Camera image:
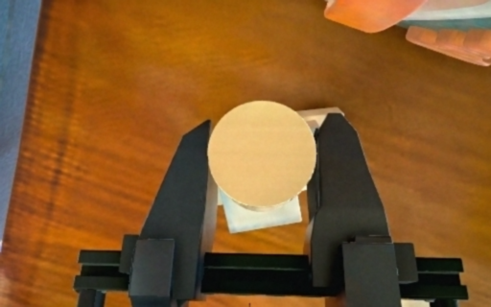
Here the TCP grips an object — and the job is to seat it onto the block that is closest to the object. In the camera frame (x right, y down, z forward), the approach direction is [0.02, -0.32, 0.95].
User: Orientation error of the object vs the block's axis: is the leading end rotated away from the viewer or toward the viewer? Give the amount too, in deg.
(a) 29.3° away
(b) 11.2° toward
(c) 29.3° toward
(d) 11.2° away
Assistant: a
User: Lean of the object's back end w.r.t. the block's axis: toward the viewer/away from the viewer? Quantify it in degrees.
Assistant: 29.3° toward
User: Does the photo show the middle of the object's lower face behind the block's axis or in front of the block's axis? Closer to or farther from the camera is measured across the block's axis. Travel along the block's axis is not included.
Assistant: in front
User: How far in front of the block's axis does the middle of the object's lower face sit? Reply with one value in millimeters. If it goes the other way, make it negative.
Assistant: +19
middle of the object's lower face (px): [261, 168]
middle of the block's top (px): [259, 196]
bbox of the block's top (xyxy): [213, 155, 302, 234]
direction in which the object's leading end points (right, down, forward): [0.04, 0.19, 0.98]
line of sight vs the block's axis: 24.8°
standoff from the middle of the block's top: 18 mm
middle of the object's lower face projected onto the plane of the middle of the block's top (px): [260, 152]
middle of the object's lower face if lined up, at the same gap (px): [259, 217]
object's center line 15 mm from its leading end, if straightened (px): [262, 186]
